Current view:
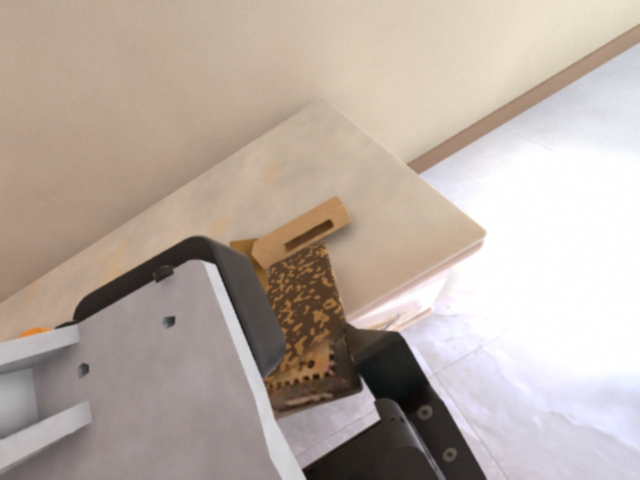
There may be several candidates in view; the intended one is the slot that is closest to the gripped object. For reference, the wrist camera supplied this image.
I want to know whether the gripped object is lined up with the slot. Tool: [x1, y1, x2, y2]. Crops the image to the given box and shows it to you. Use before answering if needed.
[170, 180, 430, 440]
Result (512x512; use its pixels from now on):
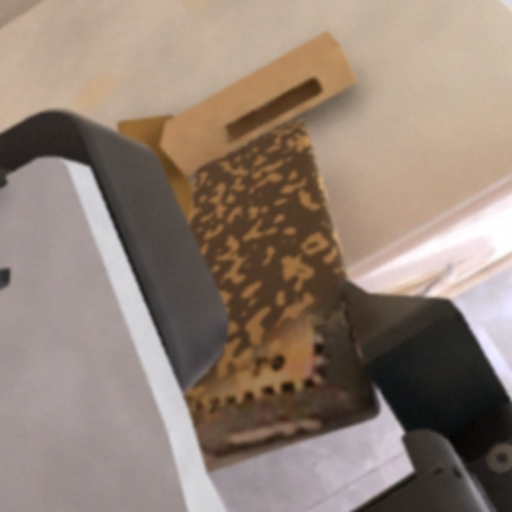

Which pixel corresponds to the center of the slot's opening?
x=269, y=111

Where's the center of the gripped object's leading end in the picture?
x=251, y=148

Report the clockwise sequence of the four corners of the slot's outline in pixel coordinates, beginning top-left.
x=215, y=131, x=316, y=75, x=324, y=91, x=225, y=145

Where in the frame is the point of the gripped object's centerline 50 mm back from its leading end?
x=253, y=204

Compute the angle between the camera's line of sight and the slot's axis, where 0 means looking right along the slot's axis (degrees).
26°

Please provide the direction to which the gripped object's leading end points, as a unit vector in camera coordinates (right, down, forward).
[-0.12, -0.54, 0.83]

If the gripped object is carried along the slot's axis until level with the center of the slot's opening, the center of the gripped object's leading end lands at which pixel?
x=248, y=126

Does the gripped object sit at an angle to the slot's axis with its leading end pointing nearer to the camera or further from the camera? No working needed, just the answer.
Nearer

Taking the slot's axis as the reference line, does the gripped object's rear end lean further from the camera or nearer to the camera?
Further

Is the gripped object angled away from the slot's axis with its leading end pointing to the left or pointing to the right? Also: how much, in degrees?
Right, 4°

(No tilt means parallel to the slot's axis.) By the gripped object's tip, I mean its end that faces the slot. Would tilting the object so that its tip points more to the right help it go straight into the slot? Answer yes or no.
no

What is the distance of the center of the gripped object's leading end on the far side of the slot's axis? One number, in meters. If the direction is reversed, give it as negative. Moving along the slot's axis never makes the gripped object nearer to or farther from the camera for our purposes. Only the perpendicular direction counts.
0.009

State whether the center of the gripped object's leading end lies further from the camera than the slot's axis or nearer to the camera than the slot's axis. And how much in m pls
Further, 0.009 m
